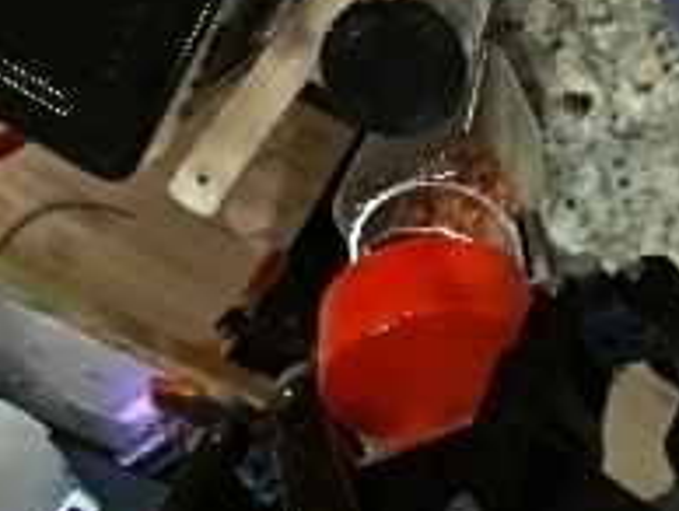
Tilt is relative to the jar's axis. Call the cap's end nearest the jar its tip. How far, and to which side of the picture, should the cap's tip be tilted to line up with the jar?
15° to the right
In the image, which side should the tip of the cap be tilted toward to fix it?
Right
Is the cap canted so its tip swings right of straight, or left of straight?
Left
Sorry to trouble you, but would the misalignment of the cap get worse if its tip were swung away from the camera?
No
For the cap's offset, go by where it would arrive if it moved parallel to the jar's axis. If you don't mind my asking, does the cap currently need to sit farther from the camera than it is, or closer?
farther
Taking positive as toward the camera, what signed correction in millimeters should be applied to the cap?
-5 mm
